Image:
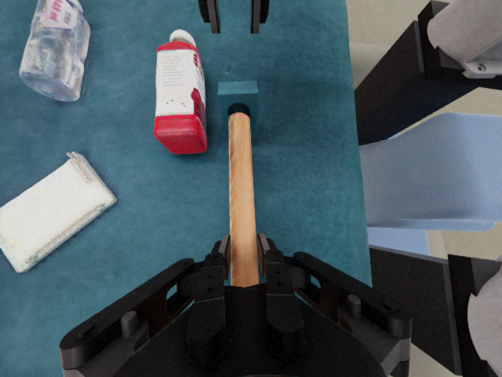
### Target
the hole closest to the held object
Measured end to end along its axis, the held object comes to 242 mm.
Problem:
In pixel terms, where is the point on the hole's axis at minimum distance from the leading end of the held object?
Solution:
[239, 120]
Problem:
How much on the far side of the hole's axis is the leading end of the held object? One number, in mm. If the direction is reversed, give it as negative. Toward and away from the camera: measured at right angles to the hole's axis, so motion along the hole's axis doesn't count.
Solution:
-1.7
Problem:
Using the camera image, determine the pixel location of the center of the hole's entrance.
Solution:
[238, 113]
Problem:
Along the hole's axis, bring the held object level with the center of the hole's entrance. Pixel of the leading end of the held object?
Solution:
[238, 112]
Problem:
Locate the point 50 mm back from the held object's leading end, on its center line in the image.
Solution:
[240, 156]
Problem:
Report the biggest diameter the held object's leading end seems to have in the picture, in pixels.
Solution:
21 px
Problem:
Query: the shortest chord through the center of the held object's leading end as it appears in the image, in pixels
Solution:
14 px
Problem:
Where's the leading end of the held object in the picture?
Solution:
[239, 119]
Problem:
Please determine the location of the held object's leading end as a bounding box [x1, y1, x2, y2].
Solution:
[228, 111, 249, 126]
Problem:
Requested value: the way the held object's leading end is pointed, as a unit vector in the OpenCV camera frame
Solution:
[-0.05, -0.96, 0.27]
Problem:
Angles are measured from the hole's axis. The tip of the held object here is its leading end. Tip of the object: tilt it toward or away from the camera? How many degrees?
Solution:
Away, 12°
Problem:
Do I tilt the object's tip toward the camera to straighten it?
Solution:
No.
